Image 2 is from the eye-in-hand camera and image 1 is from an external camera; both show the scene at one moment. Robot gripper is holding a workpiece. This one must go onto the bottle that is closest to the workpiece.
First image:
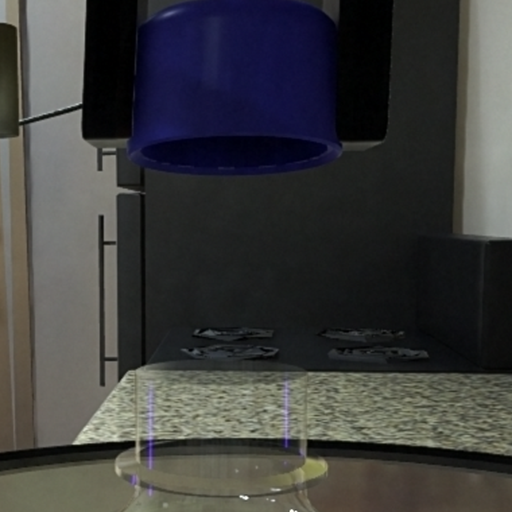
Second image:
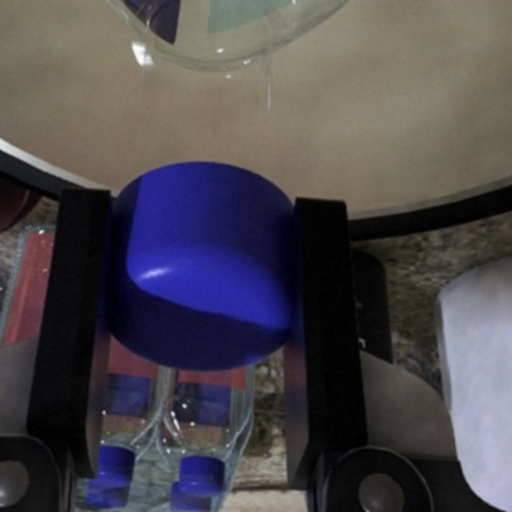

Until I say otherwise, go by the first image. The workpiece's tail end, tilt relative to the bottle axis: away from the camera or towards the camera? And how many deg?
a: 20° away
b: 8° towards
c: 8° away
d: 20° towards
c

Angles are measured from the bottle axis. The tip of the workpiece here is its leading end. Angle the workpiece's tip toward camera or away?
away

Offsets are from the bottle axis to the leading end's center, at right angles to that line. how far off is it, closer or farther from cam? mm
farther, 2 mm

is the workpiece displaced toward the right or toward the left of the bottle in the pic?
toward the right

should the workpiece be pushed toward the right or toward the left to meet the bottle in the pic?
toward the left
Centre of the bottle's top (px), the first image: [220, 371]
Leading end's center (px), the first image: [232, 157]
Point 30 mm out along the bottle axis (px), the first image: [220, 167]
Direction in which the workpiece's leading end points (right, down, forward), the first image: [-0.02, 1.00, -0.01]
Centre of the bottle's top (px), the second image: [205, 94]
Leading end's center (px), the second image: [204, 227]
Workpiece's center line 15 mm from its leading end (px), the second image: [199, 302]
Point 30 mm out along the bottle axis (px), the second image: [194, 225]
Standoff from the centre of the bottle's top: 32 mm
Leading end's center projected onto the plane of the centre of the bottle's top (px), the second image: [214, 88]
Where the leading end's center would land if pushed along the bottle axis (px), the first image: [231, 369]

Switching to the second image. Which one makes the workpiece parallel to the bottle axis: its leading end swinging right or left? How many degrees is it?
1° right
